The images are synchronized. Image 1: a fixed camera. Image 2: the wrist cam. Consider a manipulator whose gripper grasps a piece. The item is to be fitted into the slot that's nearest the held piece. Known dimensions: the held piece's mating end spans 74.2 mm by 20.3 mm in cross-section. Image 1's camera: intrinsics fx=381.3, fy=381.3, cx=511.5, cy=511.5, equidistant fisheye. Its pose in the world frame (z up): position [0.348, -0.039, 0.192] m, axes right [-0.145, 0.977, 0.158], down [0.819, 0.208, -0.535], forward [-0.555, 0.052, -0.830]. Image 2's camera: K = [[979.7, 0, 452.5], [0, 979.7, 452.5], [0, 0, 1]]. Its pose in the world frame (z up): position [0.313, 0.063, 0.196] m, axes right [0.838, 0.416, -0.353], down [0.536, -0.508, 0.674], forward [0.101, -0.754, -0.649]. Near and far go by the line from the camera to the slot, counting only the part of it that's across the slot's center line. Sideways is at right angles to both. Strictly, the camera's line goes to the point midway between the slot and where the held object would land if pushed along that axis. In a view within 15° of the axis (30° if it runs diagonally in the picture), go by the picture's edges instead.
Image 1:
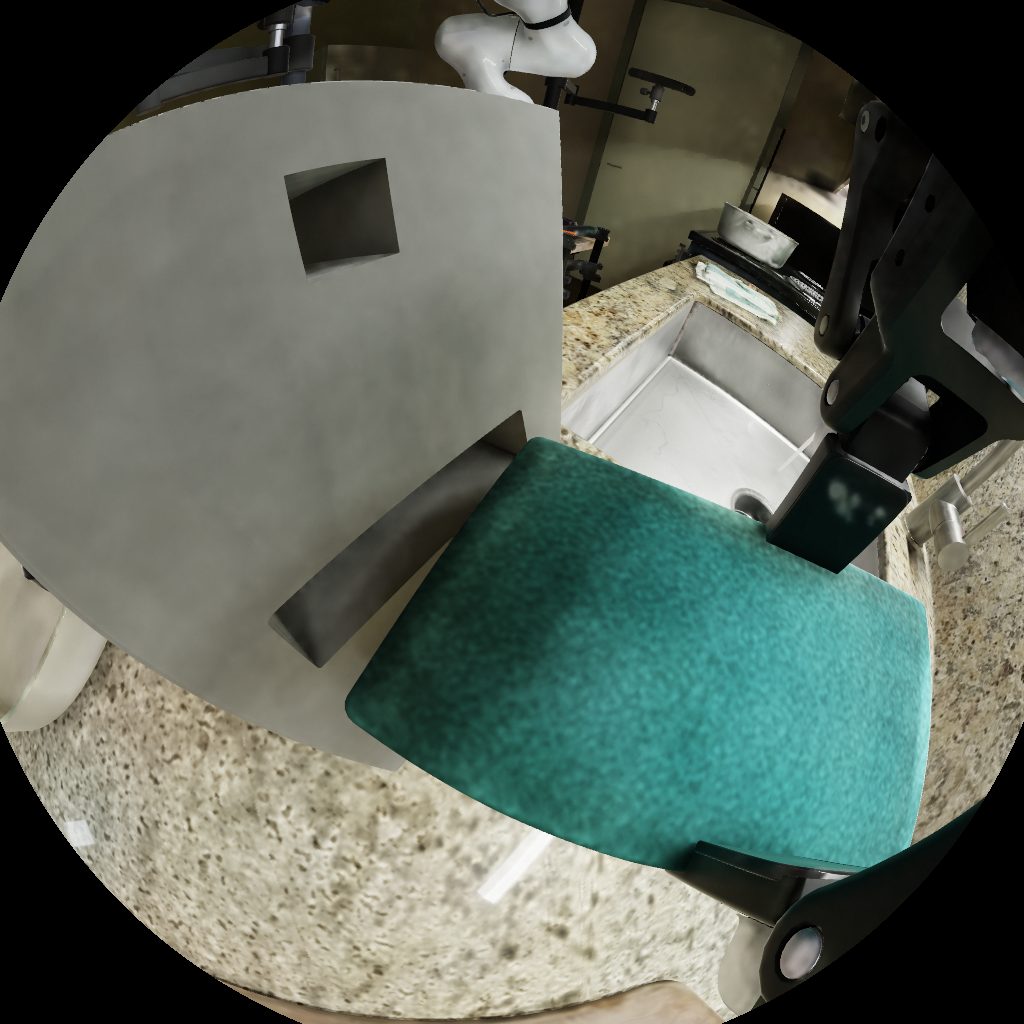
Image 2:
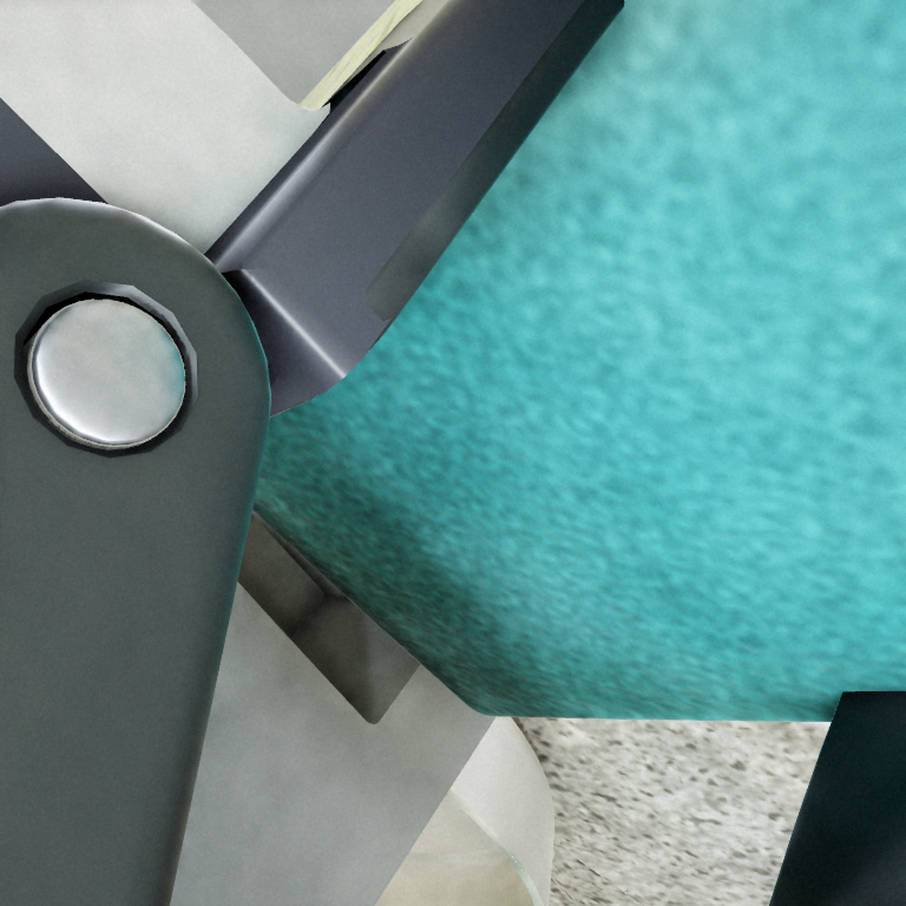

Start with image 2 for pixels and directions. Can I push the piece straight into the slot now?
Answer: No. Swing the piece's tail end 11.2° down in the image and 3.5° away from the camera, pivoting on its leading end. Twist it 3.0° clockwise, as seen from its tail end. Move the piece 1.4 mm down in the image and 4.7 mm towards the camera. Then slide it straight in.
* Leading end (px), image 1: (454, 563)
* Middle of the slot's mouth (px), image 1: (427, 522)
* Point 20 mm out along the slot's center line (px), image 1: (502, 567)
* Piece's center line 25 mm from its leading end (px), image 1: (569, 615)
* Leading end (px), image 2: (330, 498)
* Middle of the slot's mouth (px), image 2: (263, 504)
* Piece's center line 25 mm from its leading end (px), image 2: (441, 461)
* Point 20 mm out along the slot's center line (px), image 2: (345, 510)
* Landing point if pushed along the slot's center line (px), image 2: (293, 495)
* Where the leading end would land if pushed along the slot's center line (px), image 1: (423, 542)

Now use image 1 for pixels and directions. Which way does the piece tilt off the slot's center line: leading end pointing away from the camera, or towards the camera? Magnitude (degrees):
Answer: 9.9° towards

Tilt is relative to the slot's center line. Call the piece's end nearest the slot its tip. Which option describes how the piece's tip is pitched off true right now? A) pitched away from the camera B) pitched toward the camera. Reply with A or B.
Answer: B

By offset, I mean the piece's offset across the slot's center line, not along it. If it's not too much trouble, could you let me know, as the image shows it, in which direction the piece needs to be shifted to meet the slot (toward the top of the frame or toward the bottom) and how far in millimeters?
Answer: Toward the top of the frame, 4.1 mm

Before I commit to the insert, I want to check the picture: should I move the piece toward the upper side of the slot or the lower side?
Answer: Move it toward the upper side in the picture.
